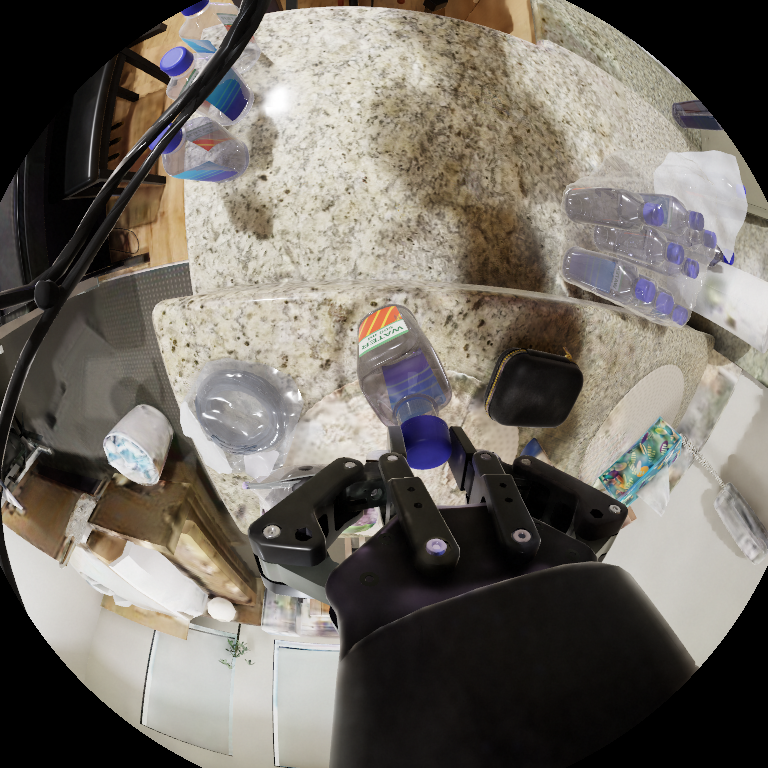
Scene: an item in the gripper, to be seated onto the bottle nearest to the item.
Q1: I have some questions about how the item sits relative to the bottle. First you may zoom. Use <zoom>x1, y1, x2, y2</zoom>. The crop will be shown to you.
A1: <zoom>360, 390, 460, 490</zoom>
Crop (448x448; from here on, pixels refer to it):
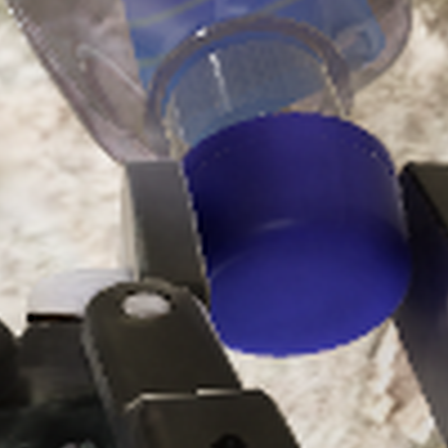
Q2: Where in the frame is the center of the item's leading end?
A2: (281, 190)
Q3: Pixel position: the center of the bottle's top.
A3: (269, 171)
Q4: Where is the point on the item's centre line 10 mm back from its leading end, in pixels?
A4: (289, 249)
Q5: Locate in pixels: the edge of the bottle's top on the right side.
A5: (357, 142)
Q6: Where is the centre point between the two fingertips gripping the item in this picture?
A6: (281, 229)
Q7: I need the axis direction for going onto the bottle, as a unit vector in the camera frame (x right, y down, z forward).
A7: [-0.11, -0.52, 0.85]
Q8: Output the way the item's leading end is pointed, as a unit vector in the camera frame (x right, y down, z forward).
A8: [-0.01, -0.63, 0.77]
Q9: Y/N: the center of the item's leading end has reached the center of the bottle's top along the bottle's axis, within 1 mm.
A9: No
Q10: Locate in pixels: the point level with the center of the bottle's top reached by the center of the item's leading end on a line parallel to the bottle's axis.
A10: (270, 154)
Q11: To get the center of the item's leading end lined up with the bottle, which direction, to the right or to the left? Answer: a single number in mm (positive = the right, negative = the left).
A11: -1
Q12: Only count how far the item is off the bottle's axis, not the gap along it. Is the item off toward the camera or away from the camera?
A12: toward the camera
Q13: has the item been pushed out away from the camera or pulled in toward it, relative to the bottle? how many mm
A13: pulled in toward the camera, 3 mm
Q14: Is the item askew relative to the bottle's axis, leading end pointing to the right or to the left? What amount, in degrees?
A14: 8° right
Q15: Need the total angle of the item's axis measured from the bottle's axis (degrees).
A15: 10
